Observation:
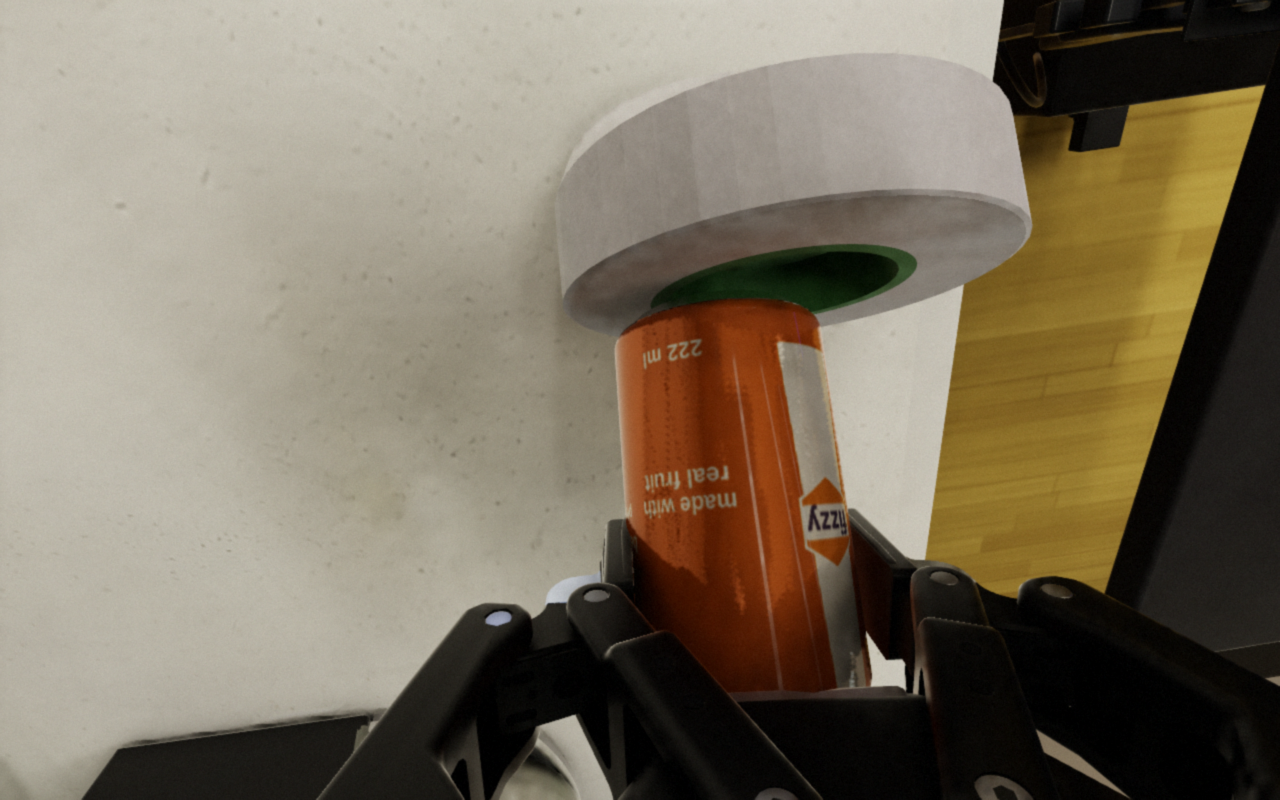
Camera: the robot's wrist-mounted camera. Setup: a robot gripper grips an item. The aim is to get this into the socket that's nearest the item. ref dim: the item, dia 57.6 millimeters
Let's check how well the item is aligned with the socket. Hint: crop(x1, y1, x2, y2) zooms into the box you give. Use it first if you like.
crop(340, 190, 950, 800)
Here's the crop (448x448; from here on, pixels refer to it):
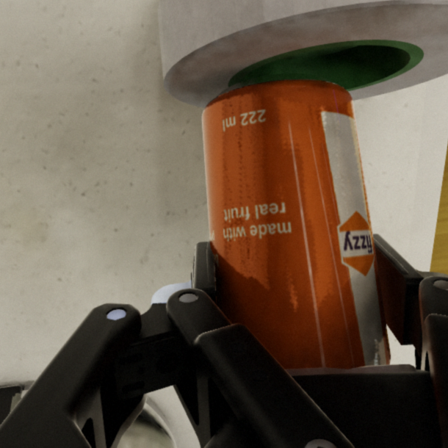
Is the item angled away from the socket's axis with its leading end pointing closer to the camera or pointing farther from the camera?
Farther
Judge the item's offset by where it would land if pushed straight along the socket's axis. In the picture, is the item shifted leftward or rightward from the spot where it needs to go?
It's shifted leftward.
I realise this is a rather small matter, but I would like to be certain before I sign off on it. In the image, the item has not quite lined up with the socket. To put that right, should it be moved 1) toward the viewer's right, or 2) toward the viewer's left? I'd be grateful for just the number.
1
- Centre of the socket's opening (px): (321, 76)
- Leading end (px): (274, 96)
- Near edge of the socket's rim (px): (323, 48)
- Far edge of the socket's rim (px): (319, 94)
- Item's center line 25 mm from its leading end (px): (280, 159)
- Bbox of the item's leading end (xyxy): [212, 71, 337, 115]
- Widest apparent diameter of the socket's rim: 173 px
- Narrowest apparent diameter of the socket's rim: 44 px
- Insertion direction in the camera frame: [-0.09, -0.99, 0.11]
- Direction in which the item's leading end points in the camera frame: [-0.07, -0.97, 0.21]
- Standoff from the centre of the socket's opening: 5.5 mm
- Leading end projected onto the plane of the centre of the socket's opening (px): (272, 83)
